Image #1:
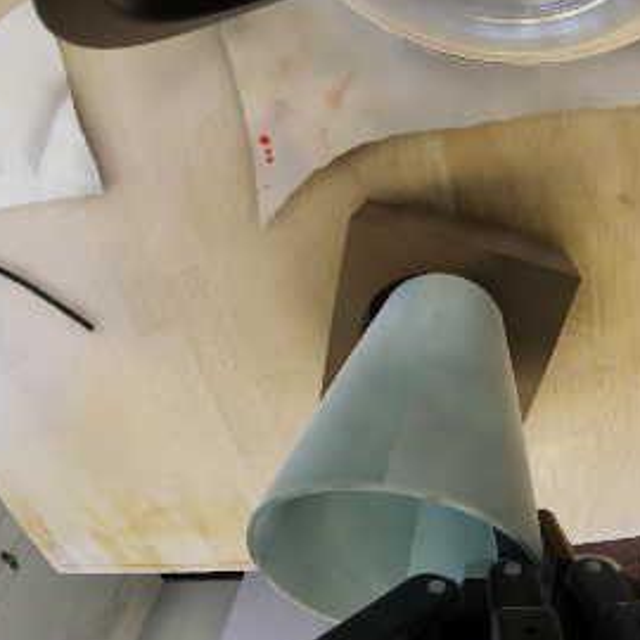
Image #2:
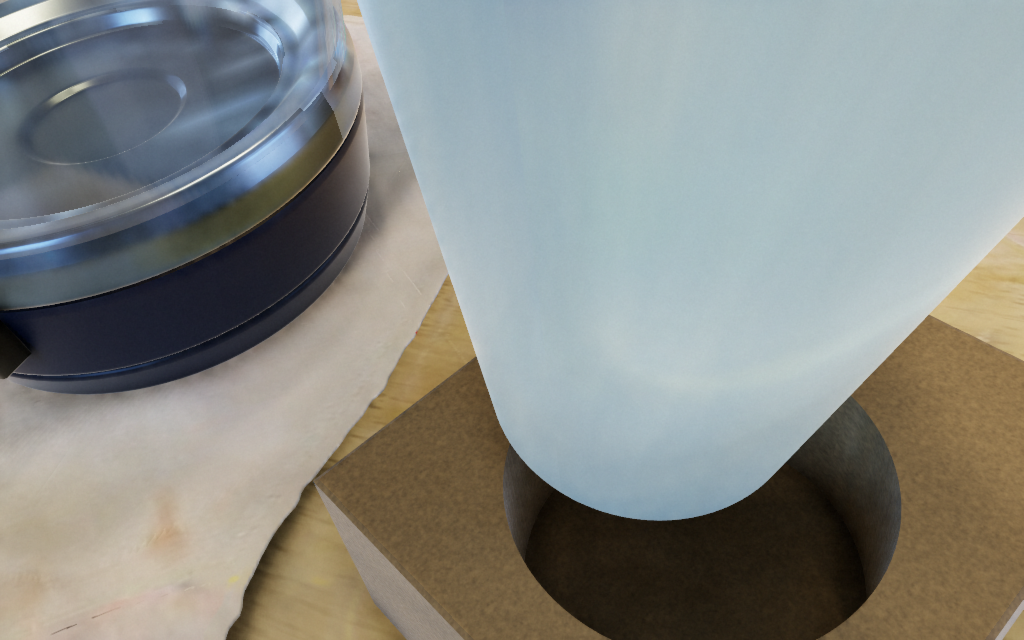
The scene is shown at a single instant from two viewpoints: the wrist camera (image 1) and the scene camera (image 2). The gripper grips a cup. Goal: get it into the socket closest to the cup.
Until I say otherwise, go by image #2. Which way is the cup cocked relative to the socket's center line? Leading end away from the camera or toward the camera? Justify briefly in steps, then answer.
If it were straight, the cup would be seen about 40° from end-on
It's seen about 33° from end-on
Its rear end leans 40 - 33 = 7° toward the camera, so its leading end points away from the camera
Answer: away
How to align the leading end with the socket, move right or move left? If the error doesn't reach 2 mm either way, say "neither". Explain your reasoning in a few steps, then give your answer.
Leading end at (644, 376), socket at (694, 472)
Gap along the axis ≈ 11.8 mm
Pushed straight in, it lands at (645, 417)
Its miss has a component of 49.4 px left
Scale that way ≈ 5.66 px/mm
Offset = 49.4 / 5.66 = 8.7 mm
Answer: right
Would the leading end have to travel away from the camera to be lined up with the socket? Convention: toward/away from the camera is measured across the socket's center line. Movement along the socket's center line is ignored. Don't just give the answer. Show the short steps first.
Image #2: leading end at (644, 376), socket at (694, 472)
Image #1: leading end at (442, 325), socket at (429, 340)
Let g be the gap along the axis, d the offset away from image #2's camera, and s the offset to the right in image #2
s ≈ -8.7 mm
In image #2 it looks 15.9 mm out along the axis: 0.56 g + 0.83 d + 0.04 s = 15.9
In image #1 it looks -7.1 mm out along the axis: 0.43 g - 0.49 d + 0.75 s = -7.1
Solving: g = 11.9 mm, d = 11.6 mm
Answer: no
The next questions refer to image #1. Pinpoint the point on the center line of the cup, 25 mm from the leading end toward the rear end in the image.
(435, 359)
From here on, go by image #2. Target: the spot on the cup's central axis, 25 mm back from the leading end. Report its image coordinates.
(662, 289)
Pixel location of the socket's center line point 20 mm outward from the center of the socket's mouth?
(697, 400)
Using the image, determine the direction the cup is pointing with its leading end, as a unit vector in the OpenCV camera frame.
[0.01, 0.58, 0.81]
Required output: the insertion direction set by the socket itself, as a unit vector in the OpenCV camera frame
[0.12, 0.69, 0.71]
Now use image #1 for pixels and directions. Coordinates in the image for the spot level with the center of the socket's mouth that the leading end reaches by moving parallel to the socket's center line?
(443, 315)
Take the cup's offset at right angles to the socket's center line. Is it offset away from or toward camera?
Toward
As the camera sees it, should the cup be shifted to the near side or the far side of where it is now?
the far side
